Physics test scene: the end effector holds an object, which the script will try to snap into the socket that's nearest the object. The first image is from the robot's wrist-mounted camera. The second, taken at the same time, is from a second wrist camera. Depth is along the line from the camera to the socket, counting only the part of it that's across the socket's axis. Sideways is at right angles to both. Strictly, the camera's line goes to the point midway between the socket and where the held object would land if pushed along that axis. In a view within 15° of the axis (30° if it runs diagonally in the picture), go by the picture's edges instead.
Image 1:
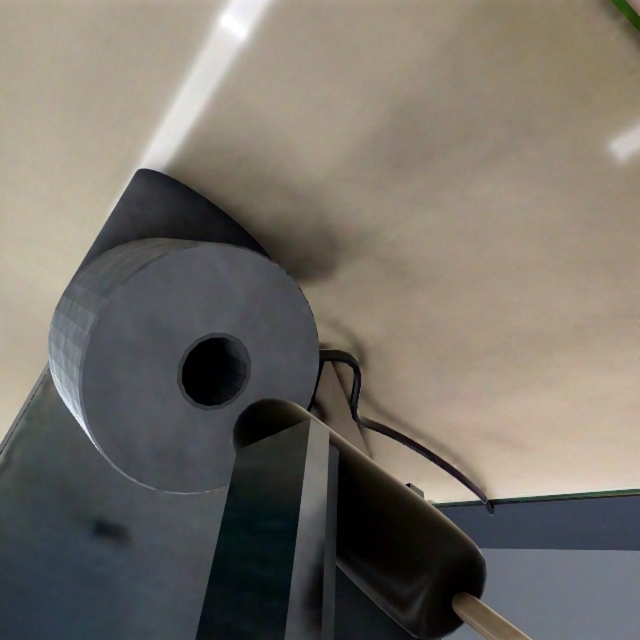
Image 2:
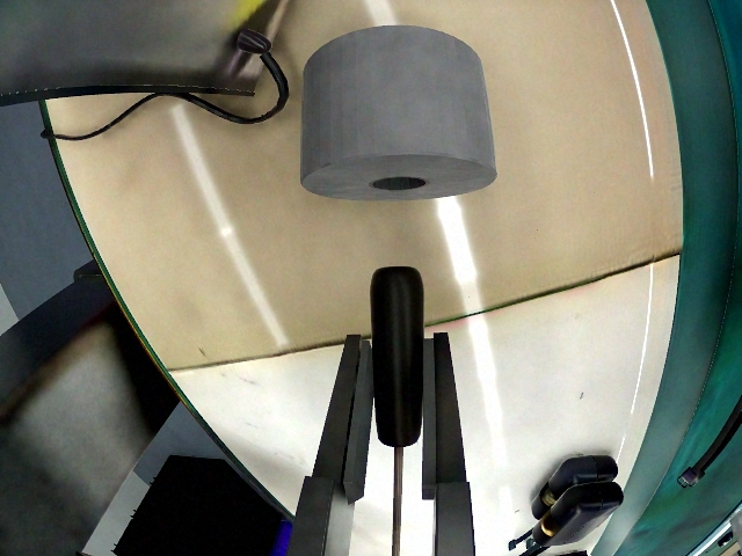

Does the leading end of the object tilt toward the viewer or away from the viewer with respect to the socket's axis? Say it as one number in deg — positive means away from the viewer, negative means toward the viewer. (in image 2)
5
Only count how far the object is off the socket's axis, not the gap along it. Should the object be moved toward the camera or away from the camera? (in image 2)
away from the camera
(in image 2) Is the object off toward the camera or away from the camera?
toward the camera
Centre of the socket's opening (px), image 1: [215, 371]
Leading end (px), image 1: [260, 427]
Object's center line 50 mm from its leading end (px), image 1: [436, 581]
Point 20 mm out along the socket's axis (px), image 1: [255, 393]
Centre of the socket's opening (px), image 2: [399, 184]
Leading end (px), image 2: [396, 267]
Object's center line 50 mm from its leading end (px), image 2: [398, 431]
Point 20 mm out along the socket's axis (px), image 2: [401, 248]
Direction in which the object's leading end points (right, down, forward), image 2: [-0.02, -1.00, 0.04]
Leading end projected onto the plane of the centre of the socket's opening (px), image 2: [392, 180]
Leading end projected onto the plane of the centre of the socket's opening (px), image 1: [207, 393]
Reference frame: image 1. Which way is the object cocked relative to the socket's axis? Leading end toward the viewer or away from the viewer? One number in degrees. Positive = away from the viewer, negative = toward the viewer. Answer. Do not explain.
0
